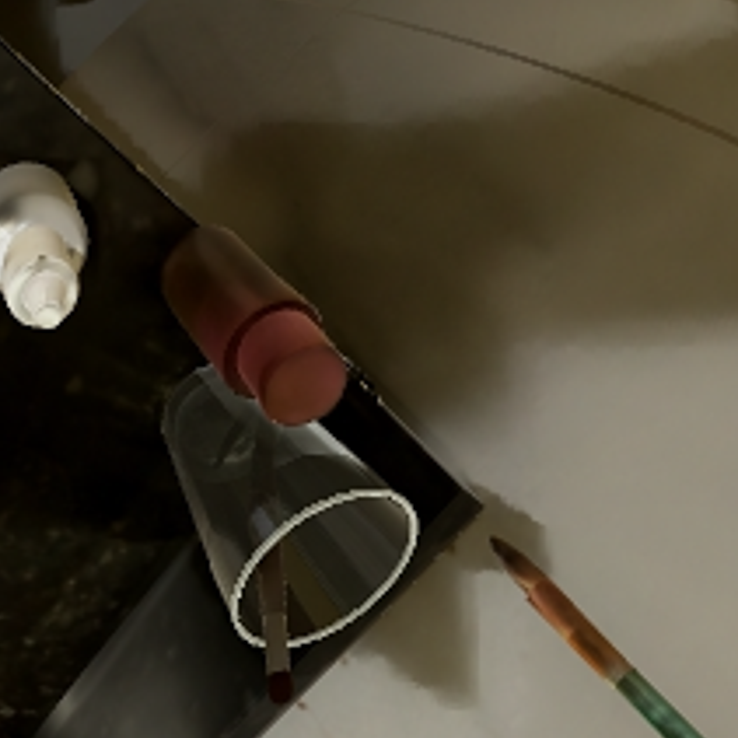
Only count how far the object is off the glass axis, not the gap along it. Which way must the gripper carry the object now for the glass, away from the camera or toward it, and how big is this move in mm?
Away from the camera, 23.0 mm.
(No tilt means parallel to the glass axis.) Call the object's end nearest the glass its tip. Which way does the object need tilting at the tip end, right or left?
Left
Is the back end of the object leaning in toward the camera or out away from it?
toward
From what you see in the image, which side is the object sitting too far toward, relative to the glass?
The right
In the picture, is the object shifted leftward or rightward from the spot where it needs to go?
It's shifted rightward.
